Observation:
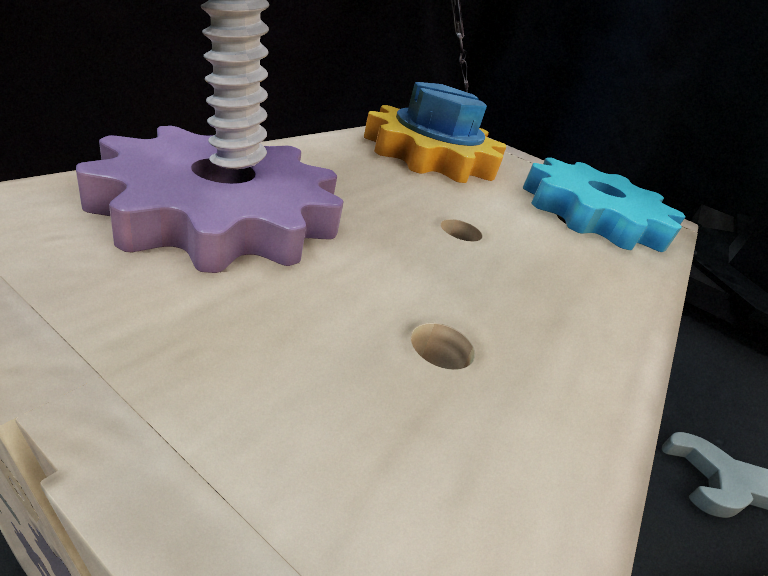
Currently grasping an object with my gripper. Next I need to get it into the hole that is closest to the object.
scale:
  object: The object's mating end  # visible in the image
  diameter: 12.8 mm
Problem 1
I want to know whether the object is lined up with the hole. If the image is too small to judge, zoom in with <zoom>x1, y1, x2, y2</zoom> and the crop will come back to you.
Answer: <zoom>80, 0, 370, 290</zoom>
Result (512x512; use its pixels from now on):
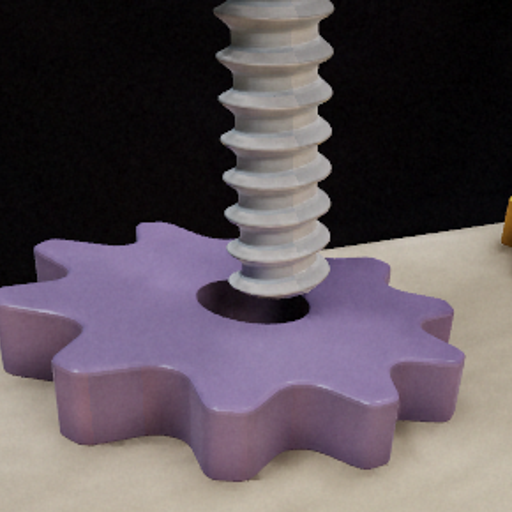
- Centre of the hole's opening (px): (254, 300)
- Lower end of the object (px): (275, 286)
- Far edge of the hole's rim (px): (255, 279)
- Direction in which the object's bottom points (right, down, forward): [-0.16, 0.81, 0.56]
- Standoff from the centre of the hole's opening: 2 mm
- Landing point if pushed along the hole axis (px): (274, 301)
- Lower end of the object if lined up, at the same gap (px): (255, 284)
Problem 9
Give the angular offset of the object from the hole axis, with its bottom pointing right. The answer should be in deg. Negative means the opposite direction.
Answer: 4
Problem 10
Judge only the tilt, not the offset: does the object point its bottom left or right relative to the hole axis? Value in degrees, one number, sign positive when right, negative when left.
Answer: 4
